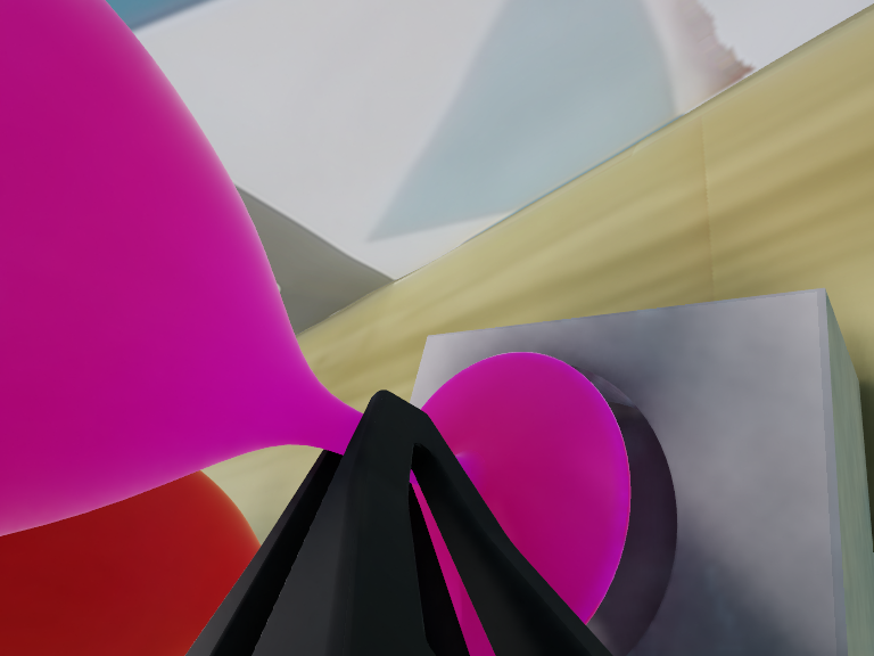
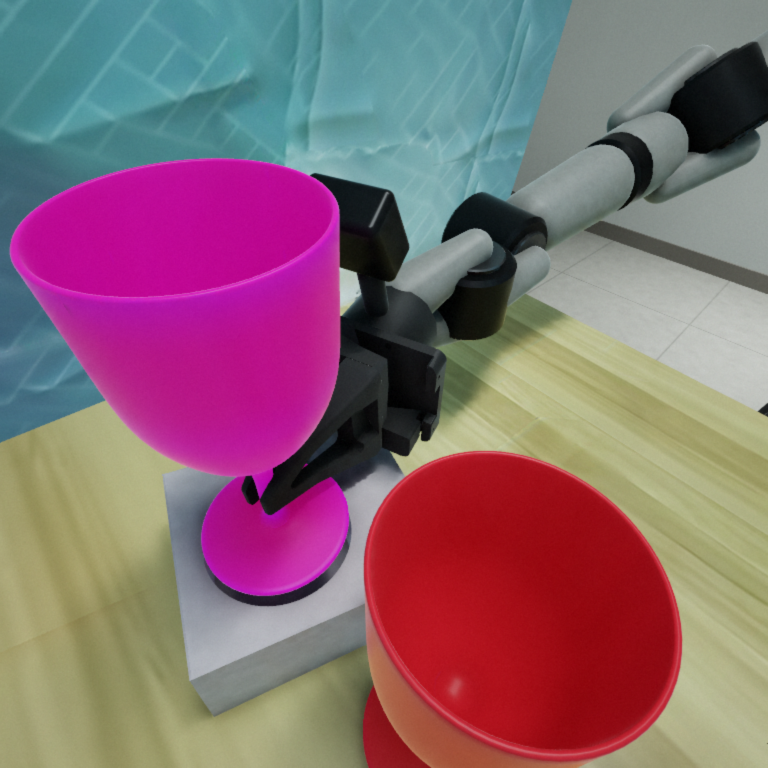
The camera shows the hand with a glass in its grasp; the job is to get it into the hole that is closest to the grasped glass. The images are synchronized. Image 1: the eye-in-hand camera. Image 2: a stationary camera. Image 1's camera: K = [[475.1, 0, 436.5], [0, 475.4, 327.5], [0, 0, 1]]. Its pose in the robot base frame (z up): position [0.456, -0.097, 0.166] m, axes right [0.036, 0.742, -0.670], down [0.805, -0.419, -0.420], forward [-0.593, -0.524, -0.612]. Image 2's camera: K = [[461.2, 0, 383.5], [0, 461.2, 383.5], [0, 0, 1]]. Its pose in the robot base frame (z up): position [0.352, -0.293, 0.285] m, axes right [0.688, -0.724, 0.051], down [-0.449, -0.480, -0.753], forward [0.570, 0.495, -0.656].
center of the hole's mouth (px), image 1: x=517, y=503
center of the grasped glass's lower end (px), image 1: x=484, y=491
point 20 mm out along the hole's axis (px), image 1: x=469, y=486
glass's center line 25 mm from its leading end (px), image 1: x=412, y=460
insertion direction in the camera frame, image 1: [0.67, 0.42, 0.61]
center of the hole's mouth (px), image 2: x=278, y=532
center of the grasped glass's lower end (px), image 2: x=277, y=522
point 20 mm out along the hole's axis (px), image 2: x=275, y=511
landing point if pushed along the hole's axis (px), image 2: x=279, y=534
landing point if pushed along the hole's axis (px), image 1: x=512, y=501
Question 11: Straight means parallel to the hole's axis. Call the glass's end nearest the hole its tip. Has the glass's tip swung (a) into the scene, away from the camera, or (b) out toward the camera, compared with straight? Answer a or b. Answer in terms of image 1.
b
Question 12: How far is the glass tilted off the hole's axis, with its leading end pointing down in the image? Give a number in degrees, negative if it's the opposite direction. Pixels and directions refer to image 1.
3
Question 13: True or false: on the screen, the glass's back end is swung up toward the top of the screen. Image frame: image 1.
True
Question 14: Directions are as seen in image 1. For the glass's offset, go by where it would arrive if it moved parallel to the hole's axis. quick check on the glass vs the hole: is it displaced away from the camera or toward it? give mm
away from the camera, 1.6 mm
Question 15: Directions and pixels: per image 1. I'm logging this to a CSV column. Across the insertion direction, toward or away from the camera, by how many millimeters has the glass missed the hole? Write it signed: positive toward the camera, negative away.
-1.6
